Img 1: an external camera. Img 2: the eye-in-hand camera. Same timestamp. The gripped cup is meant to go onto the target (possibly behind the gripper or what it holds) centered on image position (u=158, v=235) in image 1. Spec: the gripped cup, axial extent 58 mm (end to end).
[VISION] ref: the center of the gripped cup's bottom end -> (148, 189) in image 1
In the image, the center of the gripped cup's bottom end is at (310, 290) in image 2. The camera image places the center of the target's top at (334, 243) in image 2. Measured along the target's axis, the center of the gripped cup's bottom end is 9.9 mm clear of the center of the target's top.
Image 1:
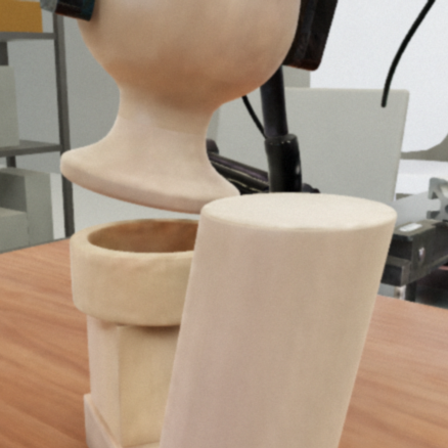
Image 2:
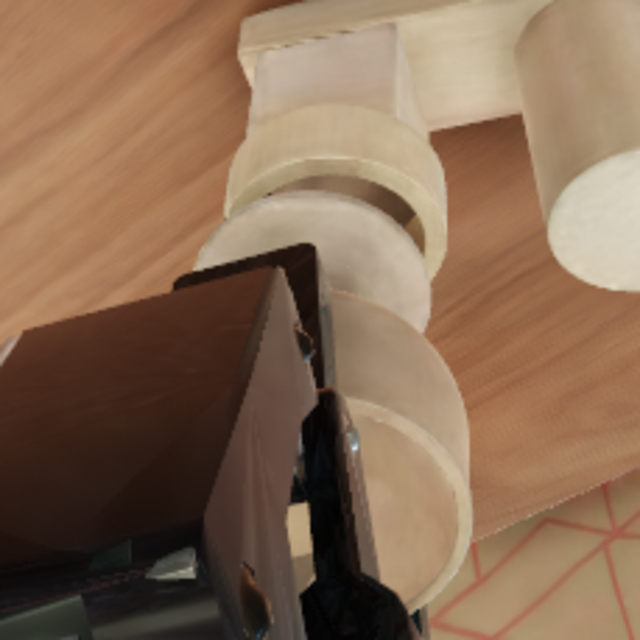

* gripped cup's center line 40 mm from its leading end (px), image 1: (186, 9)
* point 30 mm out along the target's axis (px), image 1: (155, 101)
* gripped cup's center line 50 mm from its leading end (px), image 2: (304, 488)
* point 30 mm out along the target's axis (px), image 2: (328, 373)
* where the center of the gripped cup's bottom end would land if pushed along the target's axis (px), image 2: (313, 250)
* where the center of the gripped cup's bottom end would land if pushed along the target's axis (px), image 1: (149, 231)
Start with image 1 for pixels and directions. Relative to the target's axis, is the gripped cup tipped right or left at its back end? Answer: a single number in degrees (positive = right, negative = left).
13
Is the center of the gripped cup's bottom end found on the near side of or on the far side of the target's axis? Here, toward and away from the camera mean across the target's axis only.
far side
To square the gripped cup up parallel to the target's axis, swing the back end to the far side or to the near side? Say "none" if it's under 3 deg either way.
none
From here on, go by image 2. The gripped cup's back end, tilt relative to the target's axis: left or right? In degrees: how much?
right, 1 deg
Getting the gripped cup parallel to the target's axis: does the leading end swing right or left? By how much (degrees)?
right, 1 deg
